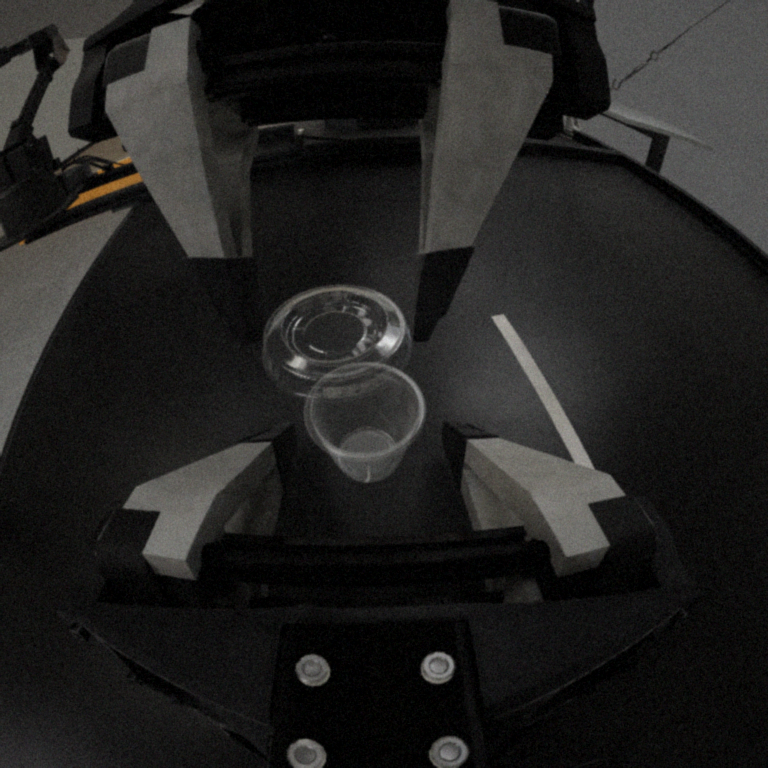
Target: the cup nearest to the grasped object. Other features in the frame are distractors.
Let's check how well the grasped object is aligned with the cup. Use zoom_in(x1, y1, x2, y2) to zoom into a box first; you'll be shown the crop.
zoom_in(230, 270, 470, 510)
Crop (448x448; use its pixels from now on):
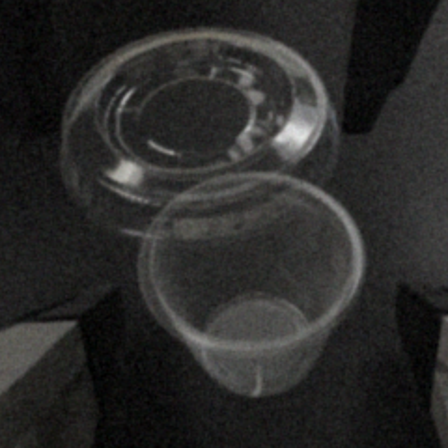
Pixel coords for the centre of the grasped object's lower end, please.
(198, 135)
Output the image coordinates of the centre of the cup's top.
(250, 253)
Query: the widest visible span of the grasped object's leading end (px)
282 px
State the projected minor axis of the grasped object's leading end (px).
199 px
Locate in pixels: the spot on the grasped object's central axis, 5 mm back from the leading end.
(195, 112)
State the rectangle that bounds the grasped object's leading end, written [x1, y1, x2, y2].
[60, 49, 339, 249]
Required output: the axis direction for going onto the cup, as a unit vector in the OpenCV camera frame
[0.01, 0.64, 0.76]
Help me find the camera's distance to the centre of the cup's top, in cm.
13.8 cm
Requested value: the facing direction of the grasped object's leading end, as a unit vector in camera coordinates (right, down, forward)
[0.00, 0.65, 0.76]
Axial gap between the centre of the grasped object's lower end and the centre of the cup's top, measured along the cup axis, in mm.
26.8 mm
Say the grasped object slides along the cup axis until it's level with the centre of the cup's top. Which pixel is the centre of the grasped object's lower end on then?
(212, 234)
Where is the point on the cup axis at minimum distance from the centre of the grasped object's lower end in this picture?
(243, 154)
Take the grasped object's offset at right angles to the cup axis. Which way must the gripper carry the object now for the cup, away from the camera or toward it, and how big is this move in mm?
Toward the camera, 5.6 mm.
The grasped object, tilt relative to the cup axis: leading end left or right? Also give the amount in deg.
Left, 1°
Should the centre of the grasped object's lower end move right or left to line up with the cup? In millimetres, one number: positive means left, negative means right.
-7.0
